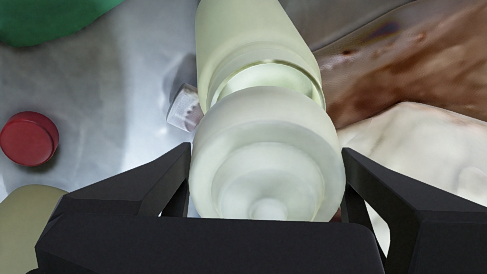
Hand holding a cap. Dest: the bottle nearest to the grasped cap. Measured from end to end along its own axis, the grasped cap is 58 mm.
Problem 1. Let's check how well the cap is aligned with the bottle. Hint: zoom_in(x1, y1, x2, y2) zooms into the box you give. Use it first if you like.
zoom_in(150, 10, 380, 240)
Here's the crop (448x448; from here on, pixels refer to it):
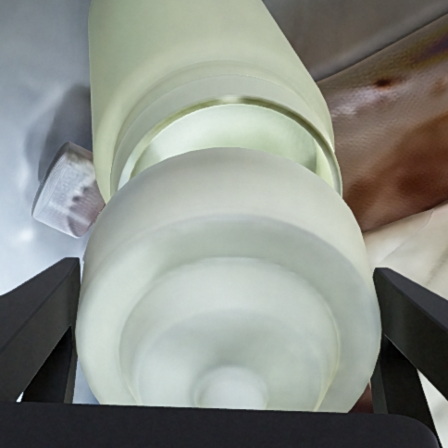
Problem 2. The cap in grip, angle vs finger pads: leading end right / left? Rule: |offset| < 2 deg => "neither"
neither
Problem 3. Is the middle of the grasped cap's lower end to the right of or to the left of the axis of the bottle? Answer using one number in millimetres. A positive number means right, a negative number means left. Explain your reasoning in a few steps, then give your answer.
Leading end at (224, 274), bottle at (230, 204)
Gap along the axis ≈ 28.6 mm
Pushed straight on, it lands at (208, 210)
Its miss has a component of 23.2 px left
Scale that way ≈ 4.62 px/mm
Offset = 23.2 / 4.62 = 5.0 mm
=> -5.0
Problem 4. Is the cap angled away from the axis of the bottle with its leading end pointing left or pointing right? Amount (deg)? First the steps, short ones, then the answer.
Leading end at (224, 274)
30 mm back along its center line: (229, 369)
If it were straight, that would be at (248, 361)
The difference has a component of 20.5 px left
At about 6.0 px/mm, that's 20.5 / 6.0 = 3.4 mm
Its tail end leans asin(3.4 / 30) = 7° that way, so its leading end points right
=> Right, 7 deg
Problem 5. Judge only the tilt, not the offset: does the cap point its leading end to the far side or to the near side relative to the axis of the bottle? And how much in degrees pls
Near side, 1 deg
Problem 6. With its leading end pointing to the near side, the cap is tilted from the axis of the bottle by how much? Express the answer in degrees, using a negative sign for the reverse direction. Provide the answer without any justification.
1
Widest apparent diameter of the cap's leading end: 282 px
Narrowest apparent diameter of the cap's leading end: 239 px
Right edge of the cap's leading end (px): (364, 243)
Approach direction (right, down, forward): [-0.09, -0.46, 0.88]
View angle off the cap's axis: 32 deg
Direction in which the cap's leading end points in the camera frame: [0.01, -0.51, 0.86]
